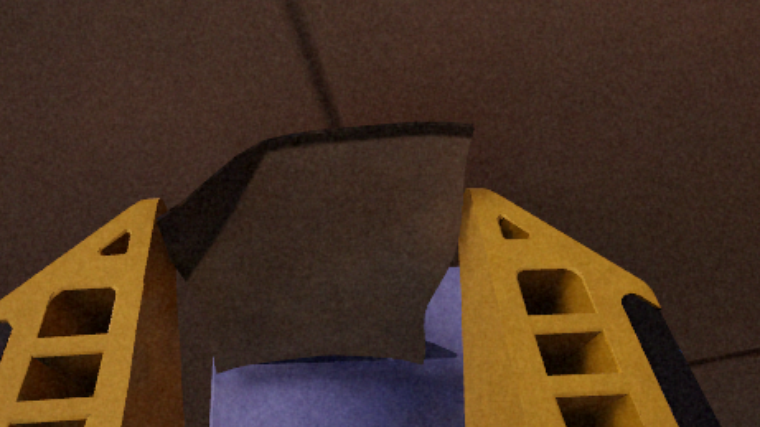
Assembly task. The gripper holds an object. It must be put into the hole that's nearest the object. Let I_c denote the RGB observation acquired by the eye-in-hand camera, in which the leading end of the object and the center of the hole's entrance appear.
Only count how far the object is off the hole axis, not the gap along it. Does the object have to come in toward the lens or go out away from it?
out
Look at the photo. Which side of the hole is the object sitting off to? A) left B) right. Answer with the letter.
A
